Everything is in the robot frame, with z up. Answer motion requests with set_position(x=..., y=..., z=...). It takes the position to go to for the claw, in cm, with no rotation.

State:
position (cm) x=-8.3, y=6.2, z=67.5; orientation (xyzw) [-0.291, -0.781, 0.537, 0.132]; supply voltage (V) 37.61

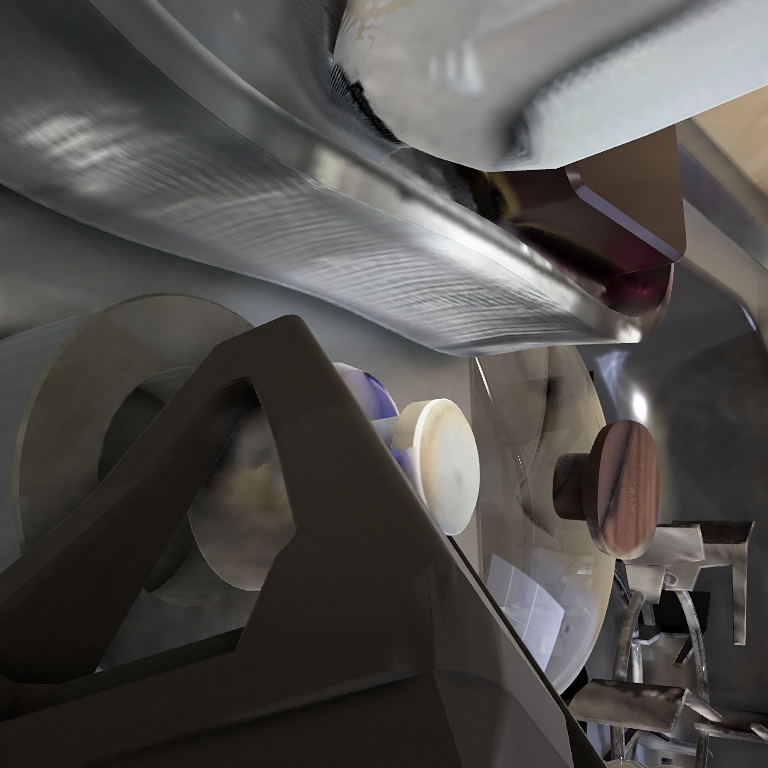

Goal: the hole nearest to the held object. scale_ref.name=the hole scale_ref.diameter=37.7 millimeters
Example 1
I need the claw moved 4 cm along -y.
set_position(x=-8.3, y=2.2, z=67.5)
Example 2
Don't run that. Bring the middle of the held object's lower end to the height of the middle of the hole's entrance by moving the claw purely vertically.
set_position(x=-8.3, y=6.2, z=66.4)
